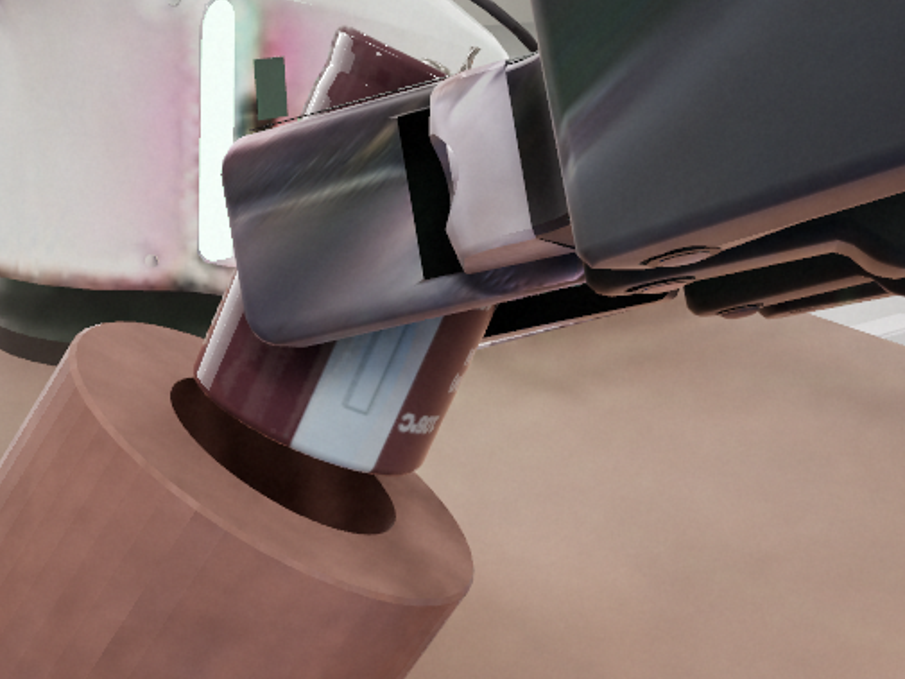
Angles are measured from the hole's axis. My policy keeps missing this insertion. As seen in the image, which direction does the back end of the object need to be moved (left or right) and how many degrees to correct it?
Right, 9 degrees

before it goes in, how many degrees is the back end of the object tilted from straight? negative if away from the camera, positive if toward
-3°

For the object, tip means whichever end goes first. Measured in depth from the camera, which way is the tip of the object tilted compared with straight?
Toward the camera

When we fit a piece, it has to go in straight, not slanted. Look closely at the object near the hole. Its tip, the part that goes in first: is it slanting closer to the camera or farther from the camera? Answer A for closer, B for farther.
A
